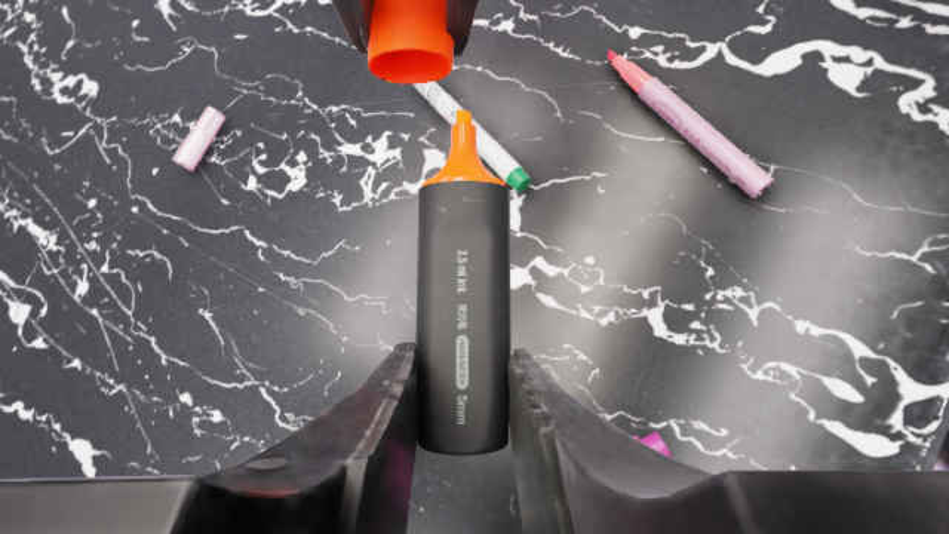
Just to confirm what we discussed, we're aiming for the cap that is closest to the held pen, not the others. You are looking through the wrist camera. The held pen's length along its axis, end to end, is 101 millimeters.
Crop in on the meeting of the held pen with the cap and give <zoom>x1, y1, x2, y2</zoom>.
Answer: <zoom>330, 0, 610, 280</zoom>
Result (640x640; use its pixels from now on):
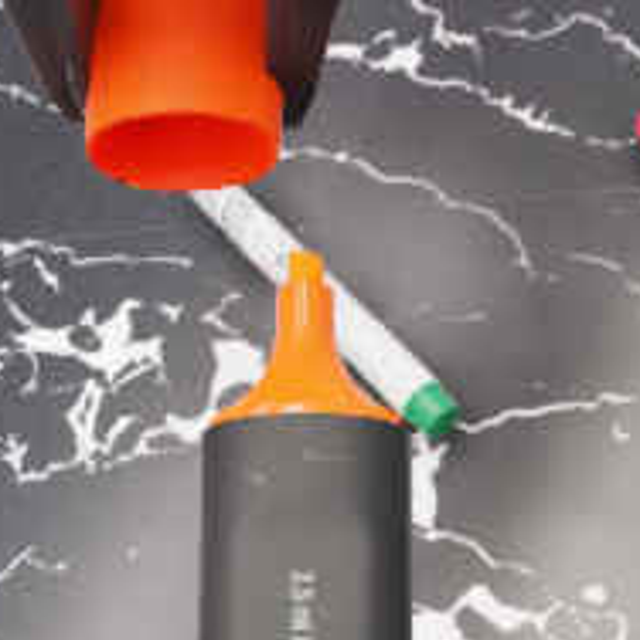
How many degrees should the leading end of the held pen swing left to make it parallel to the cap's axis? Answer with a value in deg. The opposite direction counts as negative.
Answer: -1
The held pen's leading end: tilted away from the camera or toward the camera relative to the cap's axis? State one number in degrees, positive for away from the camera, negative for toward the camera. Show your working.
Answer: Leading end at (305, 249)
50 mm back along its center line: (304, 606)
If it were straight, that would be at (302, 598)
The difference has a component of 9.7 px away from the camera
At about 2.54 px/mm, that's 9.7 / 2.54 = 3.8 mm
Its back end leans asin(3.8 / 50) = 4° that way, so its leading end points toward the camera
So: -4
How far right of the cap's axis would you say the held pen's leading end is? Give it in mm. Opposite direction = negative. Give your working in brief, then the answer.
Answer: Leading end at (305, 249), cap at (183, 153)
Gap along the axis ≈ 14.1 mm
Pushed straight in, it lands at (306, 163)
Its miss has a component of 123.8 px right
Scale that way ≈ 7.26 px/mm
Offset = 123.8 / 7.26 = 17.1 mm
So: 17.1
